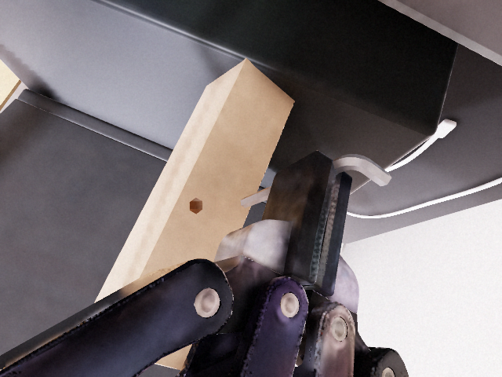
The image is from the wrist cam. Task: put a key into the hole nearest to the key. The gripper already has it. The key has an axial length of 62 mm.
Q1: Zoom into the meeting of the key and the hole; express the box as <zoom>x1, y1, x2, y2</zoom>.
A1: <zoom>180, 140, 310, 270</zoom>
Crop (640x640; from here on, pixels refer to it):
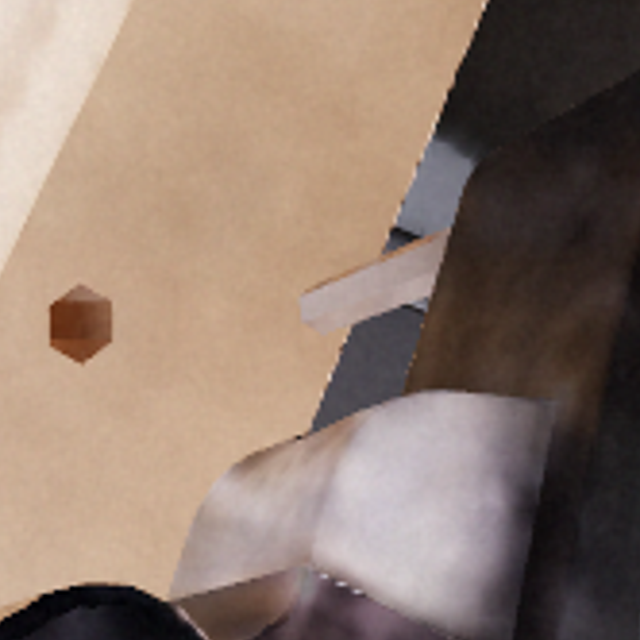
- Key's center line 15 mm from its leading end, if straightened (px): [422, 307]
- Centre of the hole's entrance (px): [81, 323]
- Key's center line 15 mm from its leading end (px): [416, 270]
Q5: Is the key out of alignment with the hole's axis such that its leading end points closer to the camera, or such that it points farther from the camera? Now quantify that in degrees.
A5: Farther, 1 degree
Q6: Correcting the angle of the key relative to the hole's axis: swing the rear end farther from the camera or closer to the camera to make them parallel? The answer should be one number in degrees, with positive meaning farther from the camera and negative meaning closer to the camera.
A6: 1
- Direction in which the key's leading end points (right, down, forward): [-0.52, 0.23, 0.82]
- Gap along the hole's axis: 29.5 mm
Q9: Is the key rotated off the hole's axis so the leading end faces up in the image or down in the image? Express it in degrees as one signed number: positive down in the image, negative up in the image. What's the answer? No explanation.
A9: 11
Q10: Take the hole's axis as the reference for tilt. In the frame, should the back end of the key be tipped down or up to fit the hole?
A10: down
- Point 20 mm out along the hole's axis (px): [175, 324]
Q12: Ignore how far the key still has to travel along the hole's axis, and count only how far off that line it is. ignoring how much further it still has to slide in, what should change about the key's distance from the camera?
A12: make it closer
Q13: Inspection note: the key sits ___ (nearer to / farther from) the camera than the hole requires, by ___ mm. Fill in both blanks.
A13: Farther from, 8.8 mm
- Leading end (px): [319, 308]
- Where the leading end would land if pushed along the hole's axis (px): [163, 310]
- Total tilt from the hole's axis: 11 degrees
